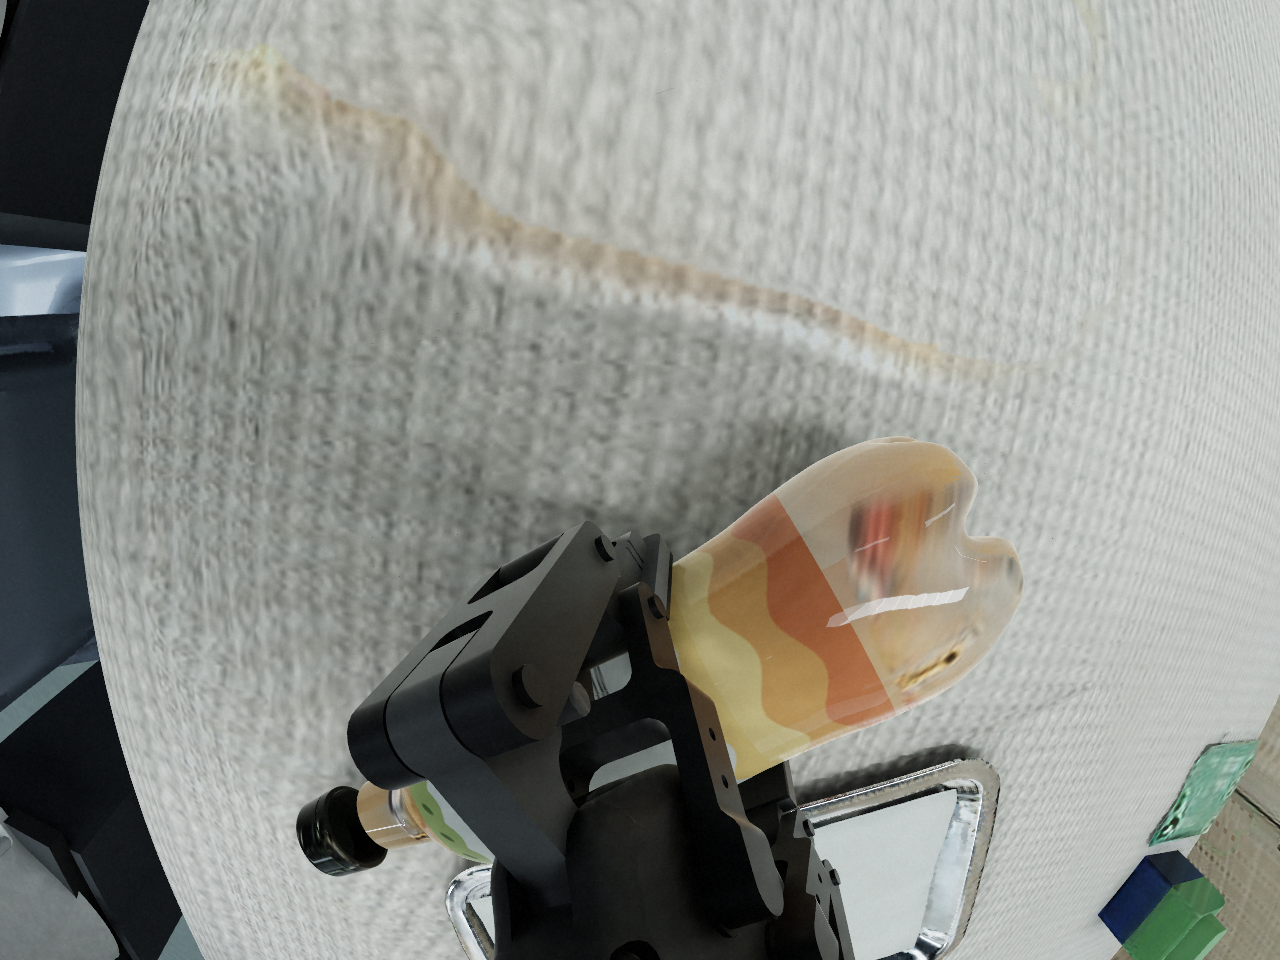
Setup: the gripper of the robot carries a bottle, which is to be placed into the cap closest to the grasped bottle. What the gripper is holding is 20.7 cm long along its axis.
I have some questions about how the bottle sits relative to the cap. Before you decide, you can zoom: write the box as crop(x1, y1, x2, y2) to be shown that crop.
crop(300, 750, 460, 910)
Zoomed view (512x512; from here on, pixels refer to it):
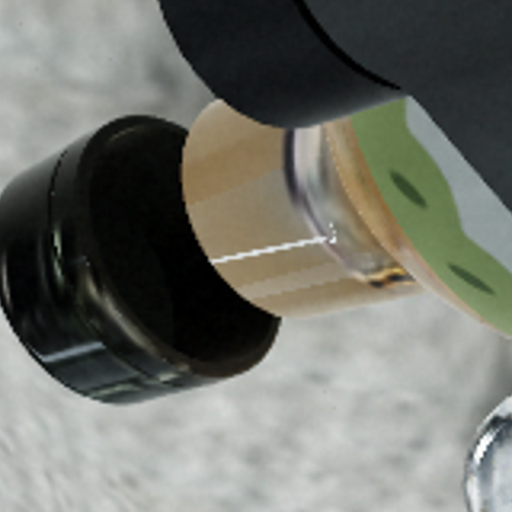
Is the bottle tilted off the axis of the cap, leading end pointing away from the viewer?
Yes
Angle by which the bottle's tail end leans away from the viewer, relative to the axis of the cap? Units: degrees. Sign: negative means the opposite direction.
-6
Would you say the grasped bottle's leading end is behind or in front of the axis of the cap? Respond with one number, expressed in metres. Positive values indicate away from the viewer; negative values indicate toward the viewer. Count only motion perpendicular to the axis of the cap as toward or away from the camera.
0.0019
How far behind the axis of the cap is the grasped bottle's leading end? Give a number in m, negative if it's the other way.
0.0019
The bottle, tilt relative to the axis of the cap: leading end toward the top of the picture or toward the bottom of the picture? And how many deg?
2 deg up
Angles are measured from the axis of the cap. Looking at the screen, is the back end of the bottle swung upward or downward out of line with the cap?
downward
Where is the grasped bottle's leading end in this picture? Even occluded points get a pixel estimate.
(272, 205)
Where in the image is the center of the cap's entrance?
(185, 243)
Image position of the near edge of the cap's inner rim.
(108, 275)
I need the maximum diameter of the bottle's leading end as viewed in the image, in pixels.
240
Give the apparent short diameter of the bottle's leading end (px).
158
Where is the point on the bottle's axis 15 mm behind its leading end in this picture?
(366, 170)
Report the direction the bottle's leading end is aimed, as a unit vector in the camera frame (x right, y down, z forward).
[-0.85, 0.51, 0.15]
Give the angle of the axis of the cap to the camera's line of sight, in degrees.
49
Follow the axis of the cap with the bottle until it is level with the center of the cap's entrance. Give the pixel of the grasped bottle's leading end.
(195, 239)
